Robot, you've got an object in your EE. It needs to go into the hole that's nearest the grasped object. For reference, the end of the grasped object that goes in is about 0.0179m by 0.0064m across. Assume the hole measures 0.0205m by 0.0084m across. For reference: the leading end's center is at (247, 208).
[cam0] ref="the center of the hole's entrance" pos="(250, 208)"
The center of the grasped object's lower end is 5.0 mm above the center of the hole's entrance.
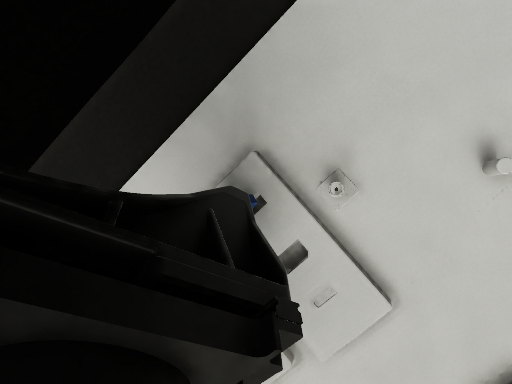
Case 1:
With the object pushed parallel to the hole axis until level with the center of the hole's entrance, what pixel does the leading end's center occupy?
(249, 208)

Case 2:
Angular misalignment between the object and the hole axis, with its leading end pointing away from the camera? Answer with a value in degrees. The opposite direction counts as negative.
-27.7

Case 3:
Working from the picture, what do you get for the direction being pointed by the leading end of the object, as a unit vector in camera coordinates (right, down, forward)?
[0.70, 0.02, 0.71]
